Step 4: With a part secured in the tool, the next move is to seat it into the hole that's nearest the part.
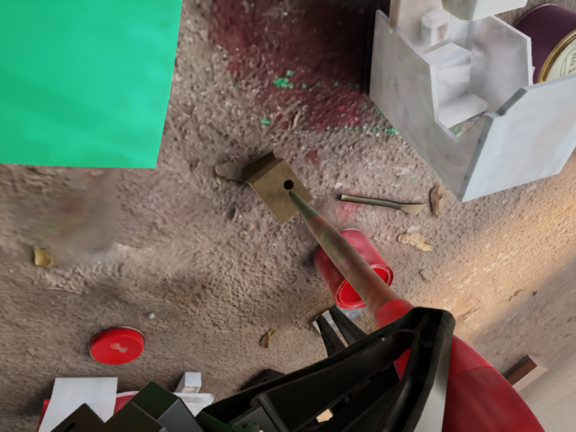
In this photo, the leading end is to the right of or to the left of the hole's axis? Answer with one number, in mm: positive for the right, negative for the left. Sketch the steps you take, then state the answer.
Leading end at [290, 192], hole at [288, 184]
Gap along the axis ≈ 6.0 mm
Pushed straight in, it lands at [288, 191]
Its miss has a component of 0.0 px to the right
Scale that way ≈ 1.04 px/mm
Offset = 0.0 / 1.04 = 0.0 mm
So: 0.0
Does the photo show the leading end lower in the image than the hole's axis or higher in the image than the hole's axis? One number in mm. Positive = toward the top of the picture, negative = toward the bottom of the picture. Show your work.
Leading end at [290, 192], hole at [288, 184]
Gap along the axis ≈ 6.0 mm
Pushed straight in, it lands at [288, 191]
Its miss has a component of 7.0 px toward the bottom of the picture
Scale that way ≈ 1.07 px/mm
Offset = 7.0 / 1.07 = 6.5 mm
So: -6.5
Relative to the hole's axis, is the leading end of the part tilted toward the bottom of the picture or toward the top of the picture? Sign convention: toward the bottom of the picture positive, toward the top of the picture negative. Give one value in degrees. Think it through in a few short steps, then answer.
Leading end at [290, 192]
50 mm back along its center line: [299, 204]
If it were straight, that would be at [304, 199]
The difference has a component of 4.9 px toward the bottom of the picture
At about 1.23 px/mm, that's 4.9 / 1.23 = 4.0 mm
Its rear end leans asin(4.0 / 50) = 5° that way, so its leading end points toward the top of the picture
So: -5
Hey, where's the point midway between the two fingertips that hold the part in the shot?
[440, 327]
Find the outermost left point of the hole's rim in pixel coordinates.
[283, 185]
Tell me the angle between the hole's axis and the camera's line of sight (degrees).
14
